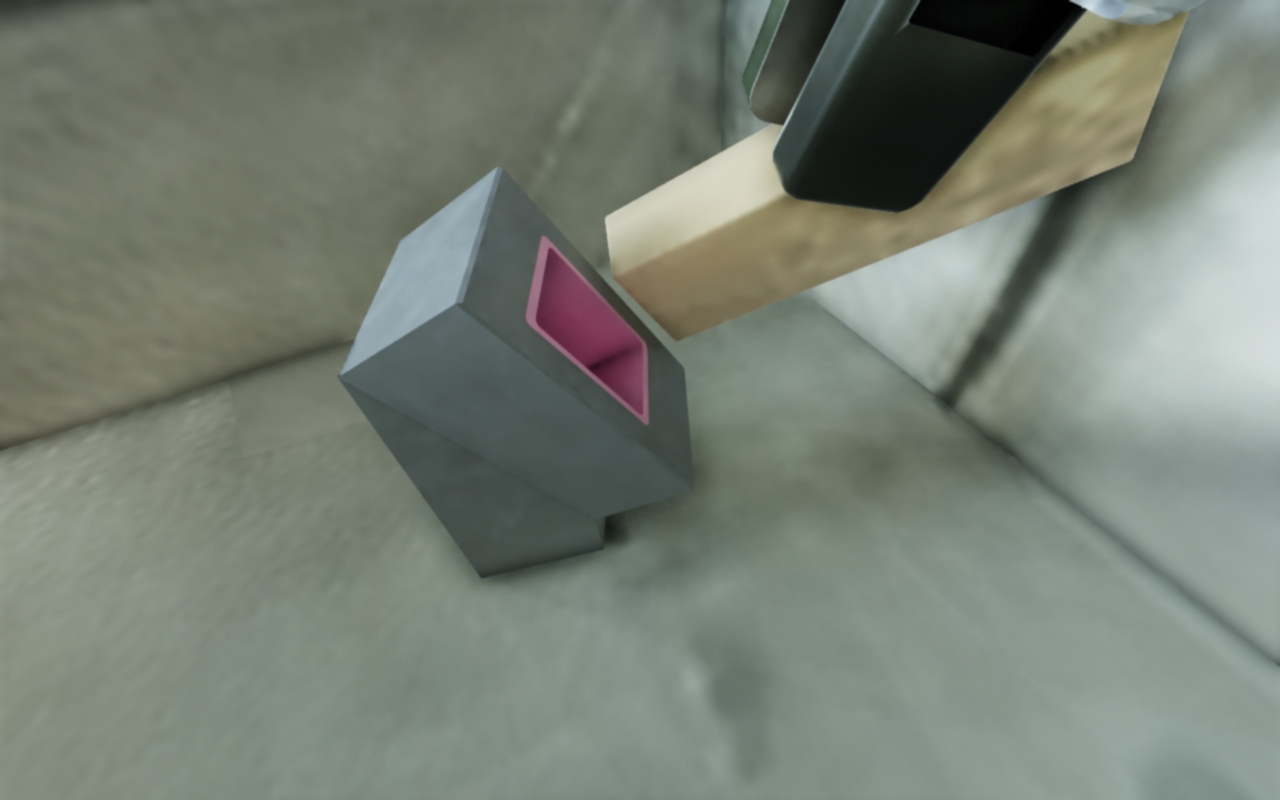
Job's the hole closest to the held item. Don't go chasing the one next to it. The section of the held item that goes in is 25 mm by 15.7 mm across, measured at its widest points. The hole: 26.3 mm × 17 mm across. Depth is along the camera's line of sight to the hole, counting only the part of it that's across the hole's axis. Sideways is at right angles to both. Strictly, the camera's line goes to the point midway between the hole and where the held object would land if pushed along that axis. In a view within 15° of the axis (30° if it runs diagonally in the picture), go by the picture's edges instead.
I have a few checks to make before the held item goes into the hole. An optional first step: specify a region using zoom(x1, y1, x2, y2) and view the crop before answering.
zoom(360, 10, 1150, 800)
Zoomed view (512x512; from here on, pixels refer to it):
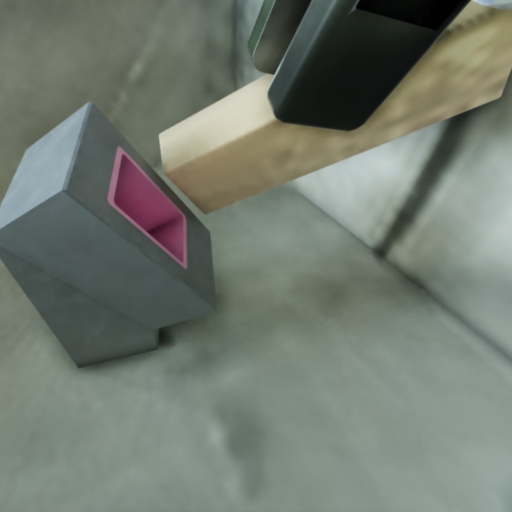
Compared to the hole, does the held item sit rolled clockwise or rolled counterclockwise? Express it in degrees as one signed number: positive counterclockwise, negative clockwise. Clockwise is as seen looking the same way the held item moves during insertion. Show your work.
Across its leading end, its midline runs from (179, 158) to (185, 197)
Matched to the hole, that would run from (181, 161) to (183, 195)
So it's rolled about 11° counterclockwise
Final answer: 11
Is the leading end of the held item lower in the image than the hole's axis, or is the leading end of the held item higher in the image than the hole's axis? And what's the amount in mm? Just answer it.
Higher, 4.4 mm
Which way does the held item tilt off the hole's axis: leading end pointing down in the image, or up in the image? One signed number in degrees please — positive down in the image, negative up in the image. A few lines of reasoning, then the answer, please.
Leading end at (182, 177)
50 mm back along its center line: (362, 87)
If it were straight, that would be at (362, 82)
The difference has a component of 4.0 px down in the image
At about 4.38 px/mm, that's 4.0 / 4.38 = 0.9 mm
Its rear end leans asin(0.9 / 50) = 1° that way, so its leading end points up in the image
Final answer: -1
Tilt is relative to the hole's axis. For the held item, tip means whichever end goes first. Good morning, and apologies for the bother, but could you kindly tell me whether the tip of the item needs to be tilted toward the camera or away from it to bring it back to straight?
Away
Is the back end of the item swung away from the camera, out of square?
Yes
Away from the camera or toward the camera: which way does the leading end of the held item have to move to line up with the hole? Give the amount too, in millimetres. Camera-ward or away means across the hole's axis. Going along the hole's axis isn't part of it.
Toward, 21.8 mm
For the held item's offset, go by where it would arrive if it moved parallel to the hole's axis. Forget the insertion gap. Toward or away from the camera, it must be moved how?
Toward the camera
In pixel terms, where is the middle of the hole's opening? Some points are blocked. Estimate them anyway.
(154, 210)
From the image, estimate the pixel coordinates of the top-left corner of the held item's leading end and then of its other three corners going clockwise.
(156, 132), (197, 179), (205, 216), (162, 174)
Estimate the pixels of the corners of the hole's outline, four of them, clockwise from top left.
(121, 151), (183, 216), (183, 264), (113, 202)
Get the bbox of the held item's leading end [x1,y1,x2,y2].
[156, 132, 205, 216]
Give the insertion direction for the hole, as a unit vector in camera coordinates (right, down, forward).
[-0.84, 0.34, 0.43]
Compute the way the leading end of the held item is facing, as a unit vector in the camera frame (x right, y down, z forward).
[-0.86, 0.34, 0.39]
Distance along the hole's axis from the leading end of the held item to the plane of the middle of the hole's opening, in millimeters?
2.4 mm
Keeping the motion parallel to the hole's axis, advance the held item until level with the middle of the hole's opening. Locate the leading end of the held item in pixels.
(176, 181)
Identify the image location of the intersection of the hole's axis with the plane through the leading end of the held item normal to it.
(162, 206)
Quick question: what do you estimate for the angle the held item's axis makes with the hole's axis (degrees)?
3 degrees
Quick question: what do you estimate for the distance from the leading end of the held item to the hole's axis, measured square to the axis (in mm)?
22.3 mm
